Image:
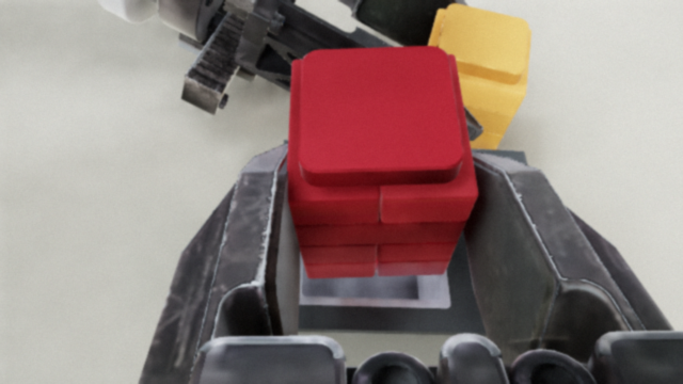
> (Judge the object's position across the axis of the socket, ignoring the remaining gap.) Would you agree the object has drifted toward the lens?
No
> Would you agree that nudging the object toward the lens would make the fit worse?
No
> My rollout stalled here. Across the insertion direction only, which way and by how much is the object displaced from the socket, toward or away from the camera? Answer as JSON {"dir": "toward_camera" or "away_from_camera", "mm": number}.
{"dir": "away_from_camera", "mm": 2.3}
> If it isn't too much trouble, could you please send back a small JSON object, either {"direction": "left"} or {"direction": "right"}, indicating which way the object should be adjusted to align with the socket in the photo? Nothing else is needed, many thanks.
{"direction": "right"}
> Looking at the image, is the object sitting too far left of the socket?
Yes
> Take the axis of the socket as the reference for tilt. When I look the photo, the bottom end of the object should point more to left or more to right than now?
left
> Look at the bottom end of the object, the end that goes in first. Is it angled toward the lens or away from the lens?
away
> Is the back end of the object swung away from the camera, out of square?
No
